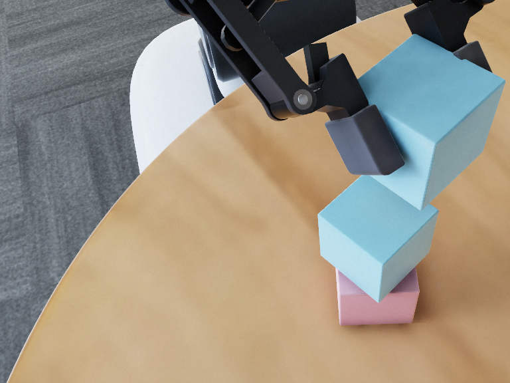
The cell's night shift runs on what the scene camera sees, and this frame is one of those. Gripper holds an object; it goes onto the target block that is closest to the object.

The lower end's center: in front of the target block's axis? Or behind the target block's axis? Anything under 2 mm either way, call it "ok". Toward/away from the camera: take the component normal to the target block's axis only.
Behind
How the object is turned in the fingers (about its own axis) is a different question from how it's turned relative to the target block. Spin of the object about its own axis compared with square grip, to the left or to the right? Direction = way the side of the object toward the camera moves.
Right
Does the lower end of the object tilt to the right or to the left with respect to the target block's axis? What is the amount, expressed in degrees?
Left, 1°
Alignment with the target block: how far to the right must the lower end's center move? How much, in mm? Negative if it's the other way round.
-8.9
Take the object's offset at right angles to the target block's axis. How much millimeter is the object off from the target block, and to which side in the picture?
8.9 mm to the right
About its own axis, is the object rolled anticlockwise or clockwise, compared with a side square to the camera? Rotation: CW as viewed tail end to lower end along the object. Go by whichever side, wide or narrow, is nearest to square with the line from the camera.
Clockwise
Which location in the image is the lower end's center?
(412, 155)
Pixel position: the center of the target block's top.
(377, 212)
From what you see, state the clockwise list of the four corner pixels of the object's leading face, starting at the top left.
(343, 157), (404, 105), (483, 152), (421, 212)
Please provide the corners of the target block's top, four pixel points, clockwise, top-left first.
(316, 214), (372, 163), (440, 209), (383, 266)
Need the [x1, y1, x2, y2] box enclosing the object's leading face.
[343, 105, 483, 212]
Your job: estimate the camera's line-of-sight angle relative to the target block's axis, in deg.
33°
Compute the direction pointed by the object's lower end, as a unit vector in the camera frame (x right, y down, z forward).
[0.11, 0.58, 0.81]
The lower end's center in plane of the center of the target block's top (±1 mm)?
No
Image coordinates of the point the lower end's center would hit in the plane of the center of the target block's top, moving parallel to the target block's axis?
(404, 207)
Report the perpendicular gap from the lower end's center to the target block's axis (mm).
9.4 mm
